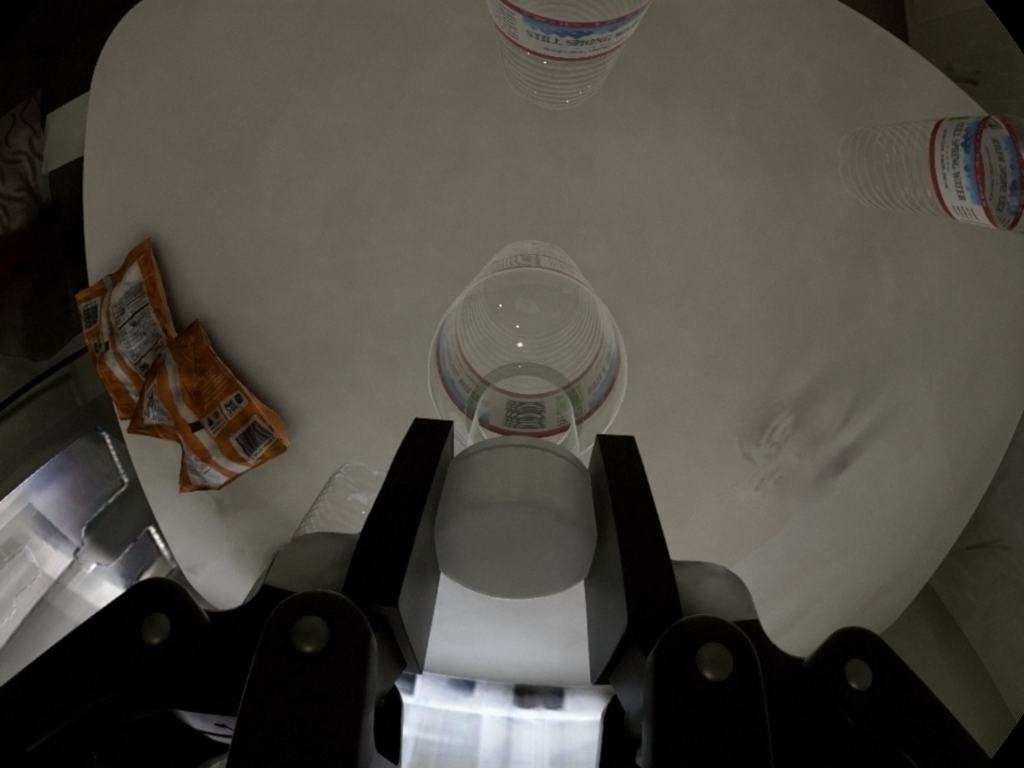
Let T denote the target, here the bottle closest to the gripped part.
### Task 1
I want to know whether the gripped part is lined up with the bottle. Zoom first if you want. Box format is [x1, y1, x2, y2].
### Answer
[350, 300, 650, 600]
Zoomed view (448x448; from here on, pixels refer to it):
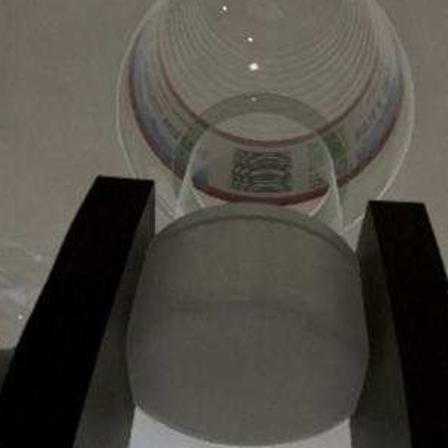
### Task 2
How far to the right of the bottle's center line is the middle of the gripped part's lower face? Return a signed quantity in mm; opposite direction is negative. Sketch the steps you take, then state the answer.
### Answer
Leading end at (249, 292), bottle at (260, 180)
Gap along the axis ≈ 29.8 mm
Pushed straight on, it lands at (256, 179)
Its miss has a component of 4.0 px left
Scale that way ≈ 6.06 px/mm
Offset = 4.0 / 6.06 = 0.7 mm
So: -0.7
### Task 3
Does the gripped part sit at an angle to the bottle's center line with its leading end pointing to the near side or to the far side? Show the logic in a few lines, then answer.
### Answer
If it were straight, the gripped part would be seen about 39° from end-on
It's seen about 44° from end-on
Its tail end leans 44 - 39 = 5° to the far side, so its leading end points to the near side
So: Near side
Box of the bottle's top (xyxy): [171, 97, 349, 253]
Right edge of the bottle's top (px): (350, 184)
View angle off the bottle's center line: 28 degrees
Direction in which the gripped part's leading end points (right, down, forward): [0.05, -0.48, 0.88]
